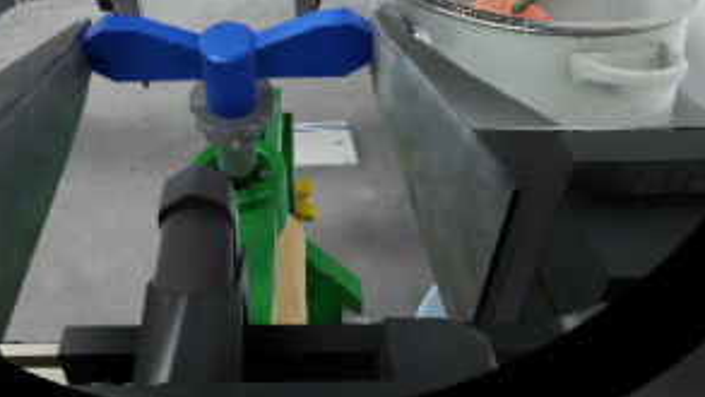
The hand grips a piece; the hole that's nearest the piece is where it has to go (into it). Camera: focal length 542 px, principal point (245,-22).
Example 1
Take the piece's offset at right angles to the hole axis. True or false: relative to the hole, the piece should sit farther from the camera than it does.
True

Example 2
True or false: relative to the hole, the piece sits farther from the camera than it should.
False

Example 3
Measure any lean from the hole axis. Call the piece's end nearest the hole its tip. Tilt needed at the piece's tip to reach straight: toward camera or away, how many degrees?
Toward, 15°

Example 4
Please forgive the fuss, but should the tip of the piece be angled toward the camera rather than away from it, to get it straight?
Yes

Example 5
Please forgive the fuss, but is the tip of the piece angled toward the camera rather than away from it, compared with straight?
No
